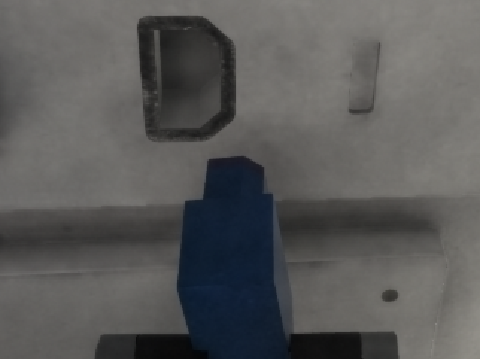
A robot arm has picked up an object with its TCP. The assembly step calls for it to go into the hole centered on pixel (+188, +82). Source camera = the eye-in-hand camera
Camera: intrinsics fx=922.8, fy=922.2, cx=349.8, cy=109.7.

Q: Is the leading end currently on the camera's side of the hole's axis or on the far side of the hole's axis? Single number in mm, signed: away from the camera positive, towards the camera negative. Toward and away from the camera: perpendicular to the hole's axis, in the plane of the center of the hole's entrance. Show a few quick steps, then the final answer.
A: Leading end at (244, 201), hole at (188, 82)
Gap along the axis ≈ 13.2 mm
Pushed straight in, it lands at (241, 148)
Its miss has a component of 67.2 px away from the camera
Scale that way ≈ 5.04 px/mm
Offset = 67.2 / 5.04 = 13.3 mm
Final answer: 13.3

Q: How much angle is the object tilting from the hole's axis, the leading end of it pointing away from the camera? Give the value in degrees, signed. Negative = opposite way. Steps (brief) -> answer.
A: If it were straight, the object would be seen about 41° from end-on
It's seen about 42° from end-on
Its tail end leans 42 - 41 = 1° away from the camera, so its leading end points towards the camera
Final answer: -1
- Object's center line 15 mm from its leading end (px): (238, 272)
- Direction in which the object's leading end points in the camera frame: [-0.04, -0.59, 0.81]
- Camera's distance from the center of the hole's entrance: 14.6 cm
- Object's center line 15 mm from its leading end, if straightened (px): (248, 271)
